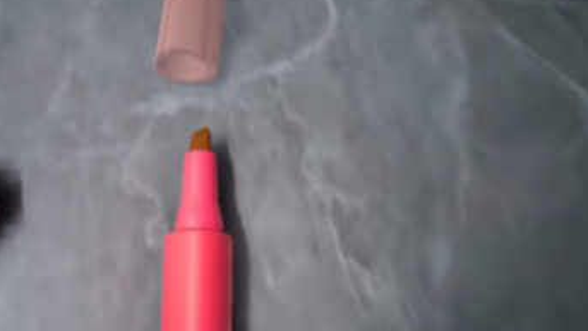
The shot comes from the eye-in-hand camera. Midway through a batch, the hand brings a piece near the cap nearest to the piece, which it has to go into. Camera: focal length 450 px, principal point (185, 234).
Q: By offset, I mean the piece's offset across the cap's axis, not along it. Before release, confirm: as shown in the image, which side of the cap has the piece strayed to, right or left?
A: Right

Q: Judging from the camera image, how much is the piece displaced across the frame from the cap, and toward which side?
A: 6.4 mm toward the right

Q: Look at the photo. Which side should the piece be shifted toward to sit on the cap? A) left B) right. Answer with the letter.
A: A

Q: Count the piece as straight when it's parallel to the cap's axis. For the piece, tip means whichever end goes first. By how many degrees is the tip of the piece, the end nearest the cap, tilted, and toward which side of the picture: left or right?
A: 6° to the left

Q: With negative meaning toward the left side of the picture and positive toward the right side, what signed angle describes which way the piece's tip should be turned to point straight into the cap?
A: +6°

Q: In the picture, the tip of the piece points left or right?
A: left
